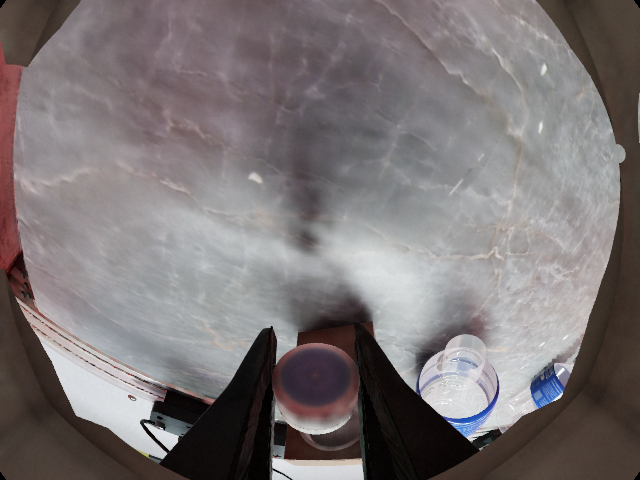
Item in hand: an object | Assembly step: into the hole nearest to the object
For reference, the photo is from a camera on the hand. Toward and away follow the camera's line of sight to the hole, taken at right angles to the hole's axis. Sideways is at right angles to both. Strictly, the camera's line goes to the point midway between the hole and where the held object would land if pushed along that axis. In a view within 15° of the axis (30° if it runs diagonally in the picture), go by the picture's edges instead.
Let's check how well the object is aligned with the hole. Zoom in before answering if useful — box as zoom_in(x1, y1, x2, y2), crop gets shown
zoom_in(240, 320, 400, 480)
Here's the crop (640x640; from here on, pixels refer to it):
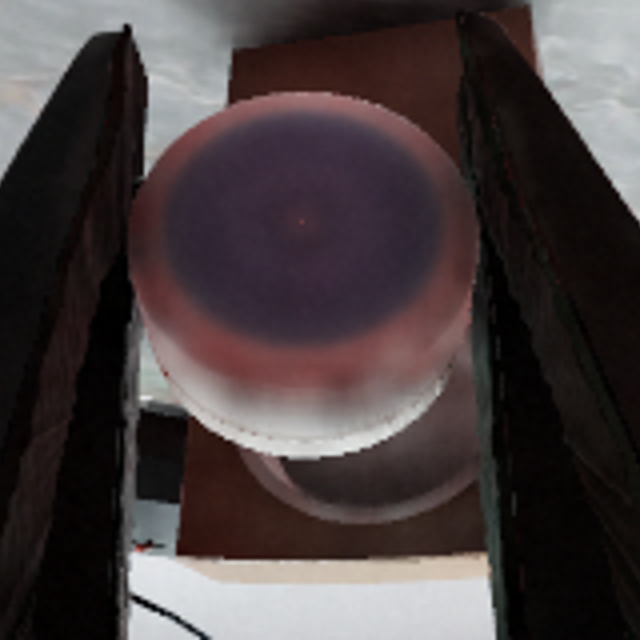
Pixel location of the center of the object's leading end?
(306, 314)
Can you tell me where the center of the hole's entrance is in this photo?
(371, 385)
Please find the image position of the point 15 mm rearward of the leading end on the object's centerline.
(303, 245)
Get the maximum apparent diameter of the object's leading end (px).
314 px
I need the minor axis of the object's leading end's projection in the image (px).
269 px
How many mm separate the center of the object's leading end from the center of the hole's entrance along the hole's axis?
27.4 mm
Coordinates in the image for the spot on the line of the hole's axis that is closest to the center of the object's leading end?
(303, 297)
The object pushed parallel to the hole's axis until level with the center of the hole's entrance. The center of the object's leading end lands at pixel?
(373, 400)
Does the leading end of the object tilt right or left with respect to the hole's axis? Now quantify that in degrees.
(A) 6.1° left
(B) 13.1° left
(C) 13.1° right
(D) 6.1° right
B
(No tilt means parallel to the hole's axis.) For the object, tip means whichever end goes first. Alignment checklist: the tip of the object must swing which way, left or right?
right
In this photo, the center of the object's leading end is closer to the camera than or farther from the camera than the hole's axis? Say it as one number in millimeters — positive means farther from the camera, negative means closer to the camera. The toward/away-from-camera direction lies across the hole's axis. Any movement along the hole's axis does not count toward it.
-1.8
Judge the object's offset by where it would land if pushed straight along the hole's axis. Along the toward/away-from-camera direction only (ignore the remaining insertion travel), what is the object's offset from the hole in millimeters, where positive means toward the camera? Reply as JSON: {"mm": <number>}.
{"mm": 1.8}
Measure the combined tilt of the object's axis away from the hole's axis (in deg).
15.3°
